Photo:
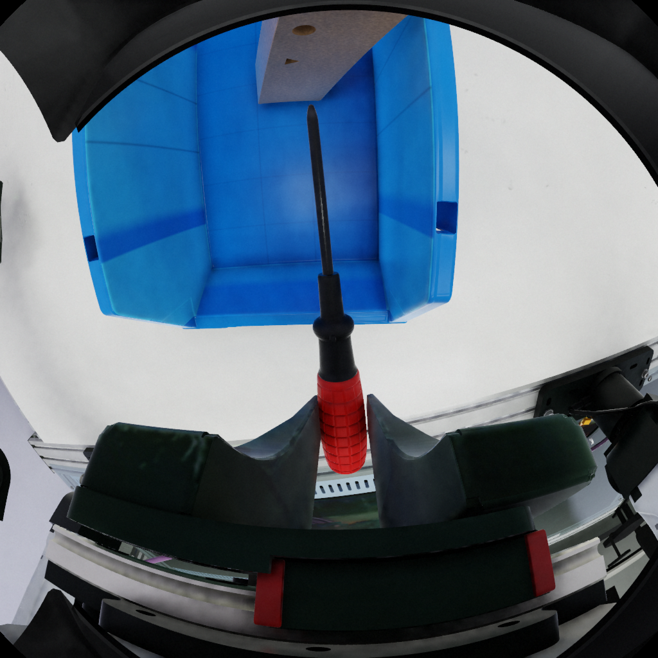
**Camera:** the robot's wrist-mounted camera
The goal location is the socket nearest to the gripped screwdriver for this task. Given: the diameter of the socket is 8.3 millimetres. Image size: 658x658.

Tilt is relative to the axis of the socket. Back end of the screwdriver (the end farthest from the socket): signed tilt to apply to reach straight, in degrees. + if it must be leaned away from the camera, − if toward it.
3°

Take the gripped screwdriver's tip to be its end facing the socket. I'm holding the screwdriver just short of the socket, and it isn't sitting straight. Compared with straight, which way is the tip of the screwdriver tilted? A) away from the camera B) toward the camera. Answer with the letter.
A

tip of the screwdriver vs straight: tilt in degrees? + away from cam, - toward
+3°

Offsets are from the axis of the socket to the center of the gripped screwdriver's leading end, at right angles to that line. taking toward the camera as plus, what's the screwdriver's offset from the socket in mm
-6.5 mm

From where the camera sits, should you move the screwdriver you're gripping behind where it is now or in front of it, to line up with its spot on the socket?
In front

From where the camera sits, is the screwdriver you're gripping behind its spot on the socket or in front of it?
Behind
